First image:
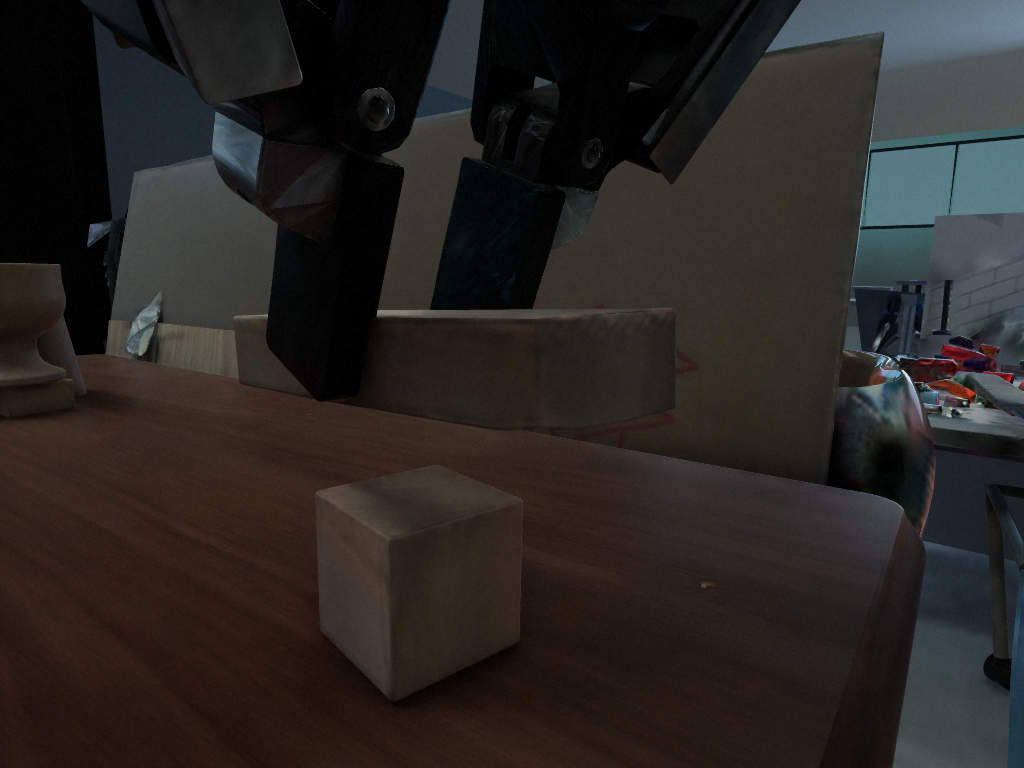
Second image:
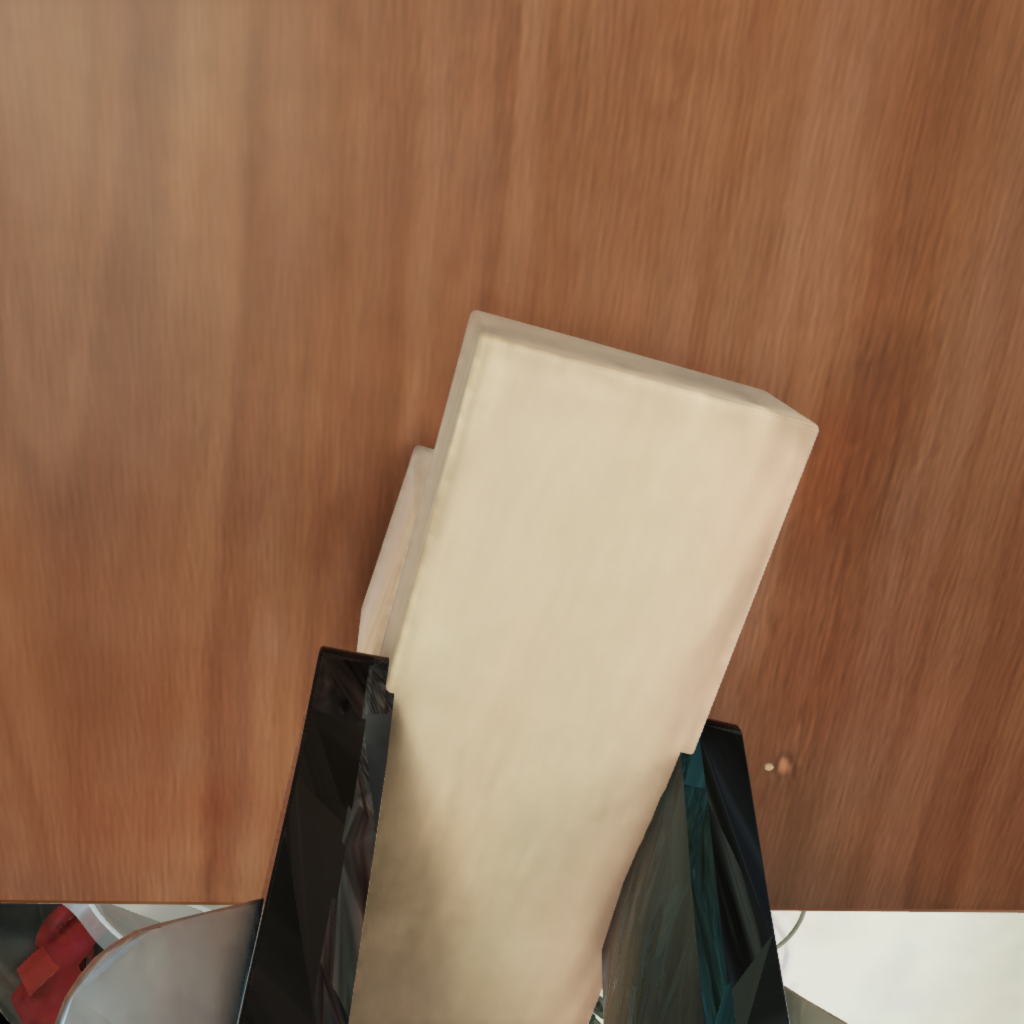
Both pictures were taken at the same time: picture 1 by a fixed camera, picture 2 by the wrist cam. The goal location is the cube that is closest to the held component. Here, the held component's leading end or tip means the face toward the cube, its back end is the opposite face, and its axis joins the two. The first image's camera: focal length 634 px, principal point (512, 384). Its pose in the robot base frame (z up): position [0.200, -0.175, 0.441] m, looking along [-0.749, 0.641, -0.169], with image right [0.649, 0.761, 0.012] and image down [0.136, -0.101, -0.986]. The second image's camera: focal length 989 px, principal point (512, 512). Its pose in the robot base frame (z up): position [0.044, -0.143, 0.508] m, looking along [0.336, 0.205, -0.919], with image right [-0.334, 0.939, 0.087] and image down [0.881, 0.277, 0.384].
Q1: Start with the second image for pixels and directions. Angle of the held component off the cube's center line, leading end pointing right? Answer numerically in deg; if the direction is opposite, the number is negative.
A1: -0.3
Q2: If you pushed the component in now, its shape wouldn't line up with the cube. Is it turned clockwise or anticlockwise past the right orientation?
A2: It's turned anticlockwise past it.
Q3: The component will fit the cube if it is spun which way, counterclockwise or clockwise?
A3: clockwise
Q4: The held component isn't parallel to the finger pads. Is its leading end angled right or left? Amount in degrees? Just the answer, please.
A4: Right, 0.2°
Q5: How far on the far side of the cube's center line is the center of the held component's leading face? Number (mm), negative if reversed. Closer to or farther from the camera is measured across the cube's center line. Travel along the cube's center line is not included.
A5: +0.3
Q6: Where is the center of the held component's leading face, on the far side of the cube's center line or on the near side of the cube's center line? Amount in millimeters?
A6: Far side, 0.3 mm
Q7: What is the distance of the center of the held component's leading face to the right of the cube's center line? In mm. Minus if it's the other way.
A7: -0.6
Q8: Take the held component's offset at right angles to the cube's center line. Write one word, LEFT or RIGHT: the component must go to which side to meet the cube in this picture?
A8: RIGHT
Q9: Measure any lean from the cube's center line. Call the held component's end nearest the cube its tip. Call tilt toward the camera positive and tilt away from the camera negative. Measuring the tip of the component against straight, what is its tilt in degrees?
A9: -3.0°
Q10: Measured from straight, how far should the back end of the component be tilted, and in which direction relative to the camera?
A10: 3.0°, away from the camera
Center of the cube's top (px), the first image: (417, 494)
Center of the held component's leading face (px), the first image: (415, 394)
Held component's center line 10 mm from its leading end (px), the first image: (412, 339)
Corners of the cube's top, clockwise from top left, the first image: (311, 489), (438, 462), (527, 498), (389, 539)
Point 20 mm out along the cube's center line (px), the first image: (416, 389)
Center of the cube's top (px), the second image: (488, 654)
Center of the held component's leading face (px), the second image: (494, 749)
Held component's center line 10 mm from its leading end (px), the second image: (501, 806)
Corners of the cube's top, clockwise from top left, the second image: (413, 520), (637, 584), (554, 772), (344, 722)
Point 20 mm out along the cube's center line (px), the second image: (500, 751)
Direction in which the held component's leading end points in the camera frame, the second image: [-0.09, -0.34, 0.94]
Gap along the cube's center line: 19.1 mm
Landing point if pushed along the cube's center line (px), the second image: (483, 657)
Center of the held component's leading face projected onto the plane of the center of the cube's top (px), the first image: (417, 495)
